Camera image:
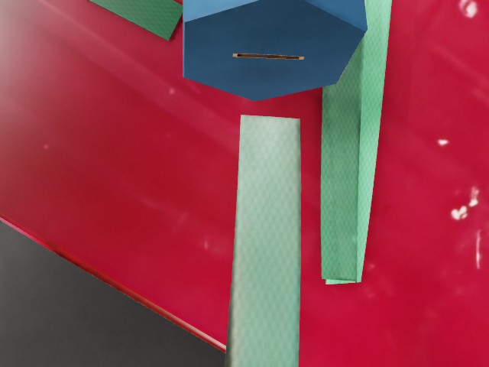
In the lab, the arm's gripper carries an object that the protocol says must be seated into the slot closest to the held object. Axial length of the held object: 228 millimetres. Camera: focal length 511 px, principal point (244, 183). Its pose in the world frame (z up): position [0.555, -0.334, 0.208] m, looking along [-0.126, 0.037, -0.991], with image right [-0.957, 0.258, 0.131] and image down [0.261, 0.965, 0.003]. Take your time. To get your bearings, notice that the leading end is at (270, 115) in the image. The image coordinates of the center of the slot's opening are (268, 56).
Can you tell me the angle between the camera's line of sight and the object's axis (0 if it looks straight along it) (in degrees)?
58.1°
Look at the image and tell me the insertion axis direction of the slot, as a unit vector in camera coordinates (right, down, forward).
[-0.02, -0.95, 0.32]
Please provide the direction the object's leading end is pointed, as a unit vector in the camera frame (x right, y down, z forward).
[0.08, -0.91, 0.41]
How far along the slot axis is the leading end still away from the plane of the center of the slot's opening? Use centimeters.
1.7 cm
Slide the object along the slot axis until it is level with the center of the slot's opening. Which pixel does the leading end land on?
(268, 59)
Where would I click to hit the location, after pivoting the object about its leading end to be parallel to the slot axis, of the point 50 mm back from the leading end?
(278, 307)
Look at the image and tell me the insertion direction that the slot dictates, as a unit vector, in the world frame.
[-0.27, -0.91, -0.32]
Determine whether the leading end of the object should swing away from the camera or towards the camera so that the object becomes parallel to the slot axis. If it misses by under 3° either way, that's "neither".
towards
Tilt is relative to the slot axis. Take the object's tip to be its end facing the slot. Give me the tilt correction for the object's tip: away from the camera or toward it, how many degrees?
Toward the camera, 6.2°
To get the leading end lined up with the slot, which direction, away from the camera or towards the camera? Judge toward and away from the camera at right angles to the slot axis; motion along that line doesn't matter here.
towards
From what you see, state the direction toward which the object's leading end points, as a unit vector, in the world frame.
[-0.36, -0.84, -0.40]
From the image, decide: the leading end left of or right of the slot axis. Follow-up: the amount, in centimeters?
0.0 cm
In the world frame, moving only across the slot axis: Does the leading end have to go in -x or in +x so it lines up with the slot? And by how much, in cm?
0.0 cm
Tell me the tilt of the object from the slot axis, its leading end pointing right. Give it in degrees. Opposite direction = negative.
5.2
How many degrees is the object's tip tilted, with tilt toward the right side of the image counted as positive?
5.2°
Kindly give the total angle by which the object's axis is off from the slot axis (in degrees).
8.1°
